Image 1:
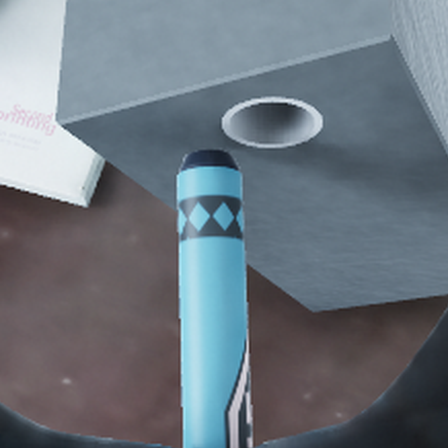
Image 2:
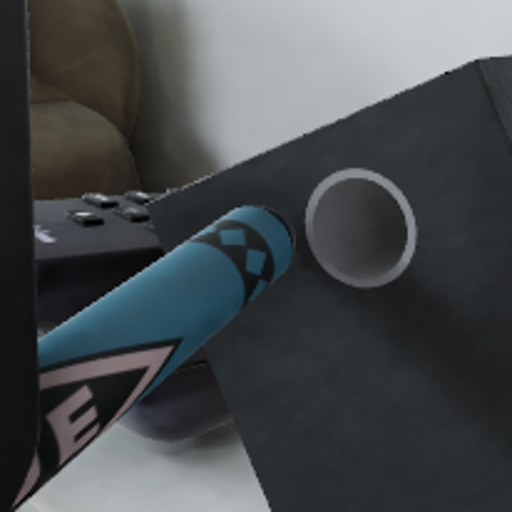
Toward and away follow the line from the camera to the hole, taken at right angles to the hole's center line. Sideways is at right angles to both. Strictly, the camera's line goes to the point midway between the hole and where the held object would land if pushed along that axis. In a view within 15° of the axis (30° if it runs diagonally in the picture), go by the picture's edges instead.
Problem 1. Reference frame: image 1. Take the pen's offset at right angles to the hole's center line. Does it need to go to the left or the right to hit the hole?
right
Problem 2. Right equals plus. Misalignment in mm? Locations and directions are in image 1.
-8.0 mm
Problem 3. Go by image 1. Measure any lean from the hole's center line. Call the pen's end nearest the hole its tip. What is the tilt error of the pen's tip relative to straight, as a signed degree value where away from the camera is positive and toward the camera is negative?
-9°
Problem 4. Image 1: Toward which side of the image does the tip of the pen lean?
Left
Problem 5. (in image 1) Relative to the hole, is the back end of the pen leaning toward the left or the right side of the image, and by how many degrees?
Toward the right side, 2 degrees
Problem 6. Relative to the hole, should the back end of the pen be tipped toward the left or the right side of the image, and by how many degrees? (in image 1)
Toward the left side, 2 degrees
